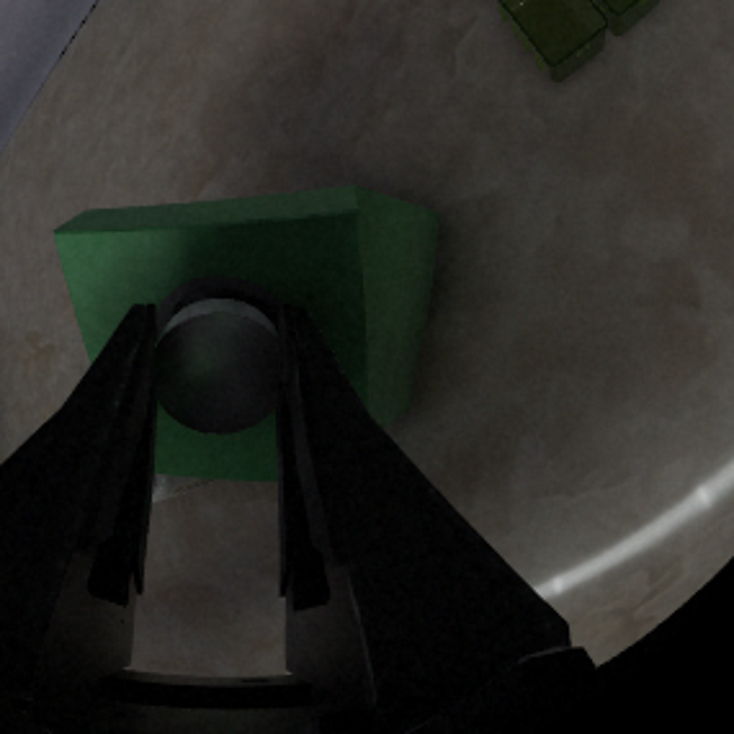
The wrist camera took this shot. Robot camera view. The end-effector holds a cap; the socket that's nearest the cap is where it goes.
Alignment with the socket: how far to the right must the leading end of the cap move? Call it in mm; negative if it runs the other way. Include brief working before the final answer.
Leading end at (219, 357), socket at (225, 341)
Gap along the axis ≈ 7.2 mm
Pushed straight in, it lands at (226, 340)
Its miss has a component of 0.0 px to the right
Scale that way ≈ 4.14 px/mm
Offset = 0.0 / 4.14 = 0.0 mm
Final answer: 0.0

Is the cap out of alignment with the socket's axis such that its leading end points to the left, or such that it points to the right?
Left

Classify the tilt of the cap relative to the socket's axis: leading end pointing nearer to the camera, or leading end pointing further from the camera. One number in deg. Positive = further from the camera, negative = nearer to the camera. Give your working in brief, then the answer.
Leading end at (219, 357)
10 mm back along its center line: (219, 372)
If it were straight, that would be at (209, 383)
The difference has a component of 12.2 px nearer to the camera
At about 3.46 px/mm, that's 12.2 / 3.46 = 3.5 mm
Its rear end leans asin(3.5 / 10) = 20° that way, so its leading end points further from the camera
Final answer: 20

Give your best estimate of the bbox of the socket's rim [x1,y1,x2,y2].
[165, 288, 288, 389]
